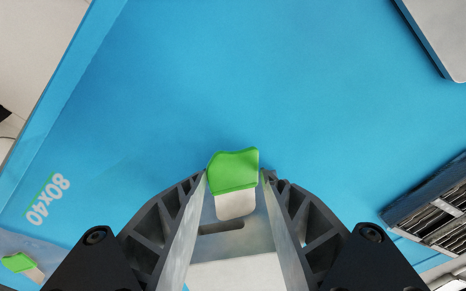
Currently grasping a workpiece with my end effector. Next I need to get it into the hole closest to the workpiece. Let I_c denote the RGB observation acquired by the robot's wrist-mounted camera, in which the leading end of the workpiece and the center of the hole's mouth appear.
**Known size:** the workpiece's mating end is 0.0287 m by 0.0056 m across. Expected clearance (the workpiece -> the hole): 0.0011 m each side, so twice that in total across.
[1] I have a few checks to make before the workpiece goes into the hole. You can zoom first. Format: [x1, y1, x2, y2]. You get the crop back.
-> [170, 100, 310, 240]
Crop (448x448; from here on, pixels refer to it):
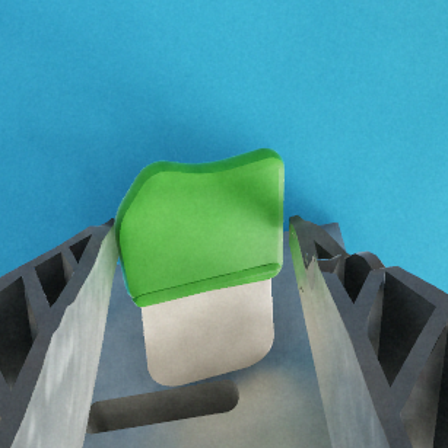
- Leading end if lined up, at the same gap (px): (156,398)
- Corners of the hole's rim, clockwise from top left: (86,403), (238,377), (239,410), (80,436)
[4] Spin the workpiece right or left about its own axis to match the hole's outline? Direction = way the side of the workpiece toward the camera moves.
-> Left
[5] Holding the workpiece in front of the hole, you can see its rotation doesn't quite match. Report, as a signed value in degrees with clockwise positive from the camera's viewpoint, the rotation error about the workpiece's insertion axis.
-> -16.9 degrees
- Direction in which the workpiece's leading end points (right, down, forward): [0.07, 0.88, 0.47]
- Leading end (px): (214,375)
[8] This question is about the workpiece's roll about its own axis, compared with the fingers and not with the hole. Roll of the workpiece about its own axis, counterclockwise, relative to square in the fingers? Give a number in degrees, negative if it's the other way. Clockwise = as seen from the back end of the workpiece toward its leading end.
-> 16.5
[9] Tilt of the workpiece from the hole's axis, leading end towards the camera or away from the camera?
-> Away
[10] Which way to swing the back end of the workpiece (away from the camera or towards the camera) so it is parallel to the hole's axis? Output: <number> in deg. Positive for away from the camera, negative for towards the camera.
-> 2.7
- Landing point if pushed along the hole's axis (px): (216,384)
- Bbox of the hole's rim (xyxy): [80, 377, 239, 436]
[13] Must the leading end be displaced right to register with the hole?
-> No
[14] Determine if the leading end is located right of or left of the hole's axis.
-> Right
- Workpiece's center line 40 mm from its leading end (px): (199,201)
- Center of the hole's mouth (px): (160,406)
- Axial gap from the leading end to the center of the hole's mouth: 2.3 mm
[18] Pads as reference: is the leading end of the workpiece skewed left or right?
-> Right
